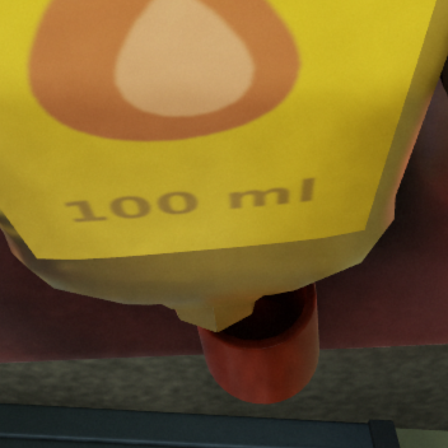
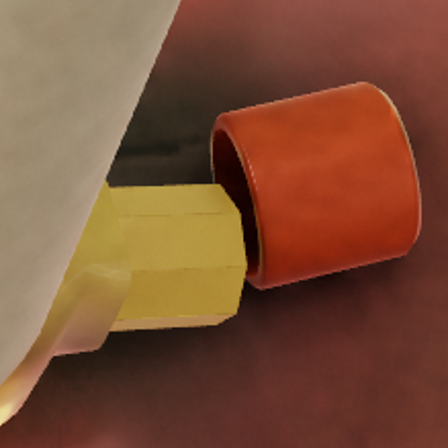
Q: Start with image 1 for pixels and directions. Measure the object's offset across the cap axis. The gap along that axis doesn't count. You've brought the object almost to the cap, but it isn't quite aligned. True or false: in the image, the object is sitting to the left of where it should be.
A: True
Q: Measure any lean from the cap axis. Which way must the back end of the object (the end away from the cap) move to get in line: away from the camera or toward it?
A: Away from the camera
